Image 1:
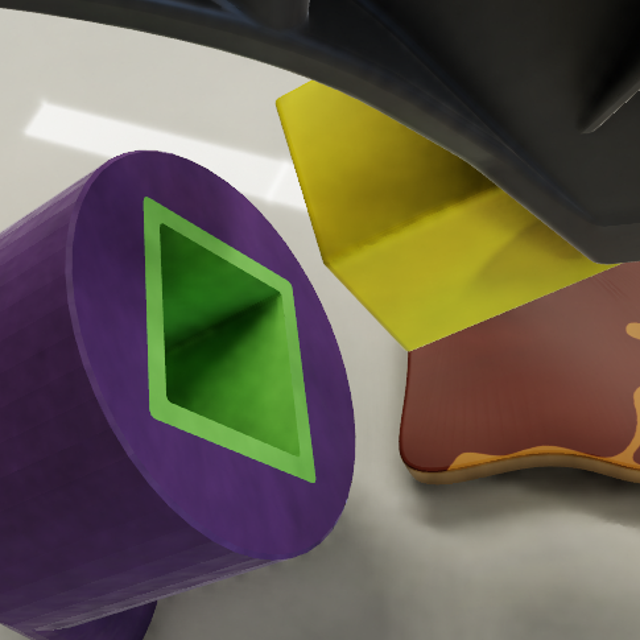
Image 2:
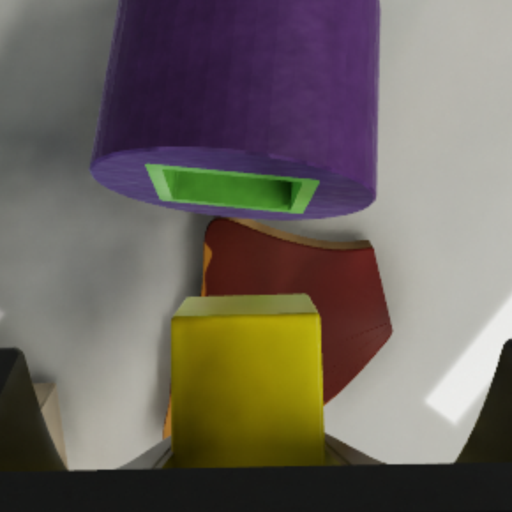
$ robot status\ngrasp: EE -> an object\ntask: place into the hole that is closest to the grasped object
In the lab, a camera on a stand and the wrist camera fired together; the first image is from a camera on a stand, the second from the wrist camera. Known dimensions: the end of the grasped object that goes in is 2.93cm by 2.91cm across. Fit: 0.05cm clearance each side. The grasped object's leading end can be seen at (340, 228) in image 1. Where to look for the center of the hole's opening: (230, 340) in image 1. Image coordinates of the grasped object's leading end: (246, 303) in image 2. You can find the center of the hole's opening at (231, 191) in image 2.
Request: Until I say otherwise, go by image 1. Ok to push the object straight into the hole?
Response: Not yet. Swing the object's rear end 14° to the near side, pivoting on its leading end. Move the object 7 mm toward the bottom of the picture and 1 mm to the far side. Then guide it straight in.
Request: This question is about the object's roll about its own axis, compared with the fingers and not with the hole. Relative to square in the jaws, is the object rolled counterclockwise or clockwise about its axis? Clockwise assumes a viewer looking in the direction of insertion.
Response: counterclockwise
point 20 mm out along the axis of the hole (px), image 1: (336, 289)
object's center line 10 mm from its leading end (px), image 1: (405, 197)
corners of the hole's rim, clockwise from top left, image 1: (159, 221), (281, 292), (300, 458), (166, 400)
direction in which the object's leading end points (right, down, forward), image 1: [-0.84, 0.42, 0.34]
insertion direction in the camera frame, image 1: [-0.73, 0.40, 0.55]
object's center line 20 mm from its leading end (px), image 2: (249, 402)
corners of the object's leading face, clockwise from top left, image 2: (185, 296), (308, 293), (320, 313), (170, 316)
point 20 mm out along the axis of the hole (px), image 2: (223, 279)
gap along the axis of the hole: 25 mm
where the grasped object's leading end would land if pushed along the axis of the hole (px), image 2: (255, 188)
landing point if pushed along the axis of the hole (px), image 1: (206, 298)
